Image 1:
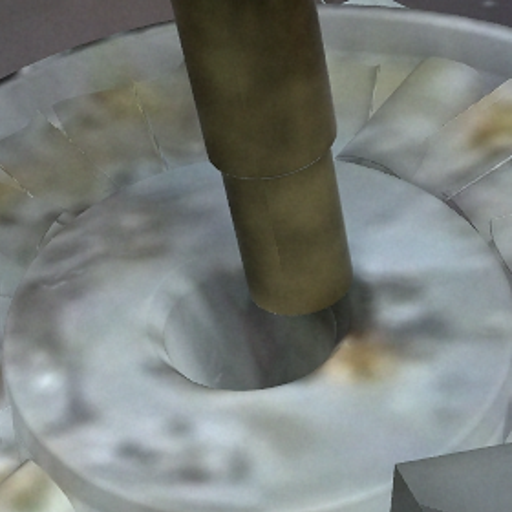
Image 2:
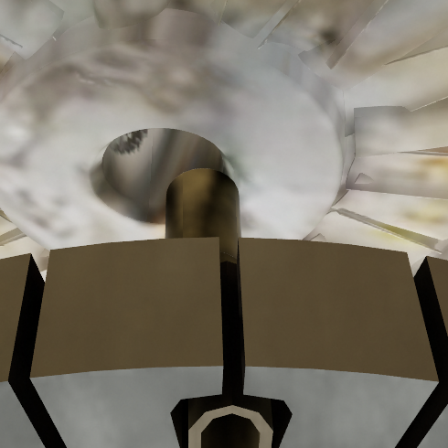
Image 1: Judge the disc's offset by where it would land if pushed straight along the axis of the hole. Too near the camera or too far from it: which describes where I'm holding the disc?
Too far from it.
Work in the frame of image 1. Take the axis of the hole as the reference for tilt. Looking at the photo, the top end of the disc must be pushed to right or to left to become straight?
right
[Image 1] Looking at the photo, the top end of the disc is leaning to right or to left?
left
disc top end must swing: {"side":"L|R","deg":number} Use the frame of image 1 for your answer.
{"side":"R","deg":6}
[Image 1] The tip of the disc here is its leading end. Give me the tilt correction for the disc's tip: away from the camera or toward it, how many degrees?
Away from the camera, 7°
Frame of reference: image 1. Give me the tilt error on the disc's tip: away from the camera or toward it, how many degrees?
Toward the camera, 7°
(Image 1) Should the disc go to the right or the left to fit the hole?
It should go to the left.
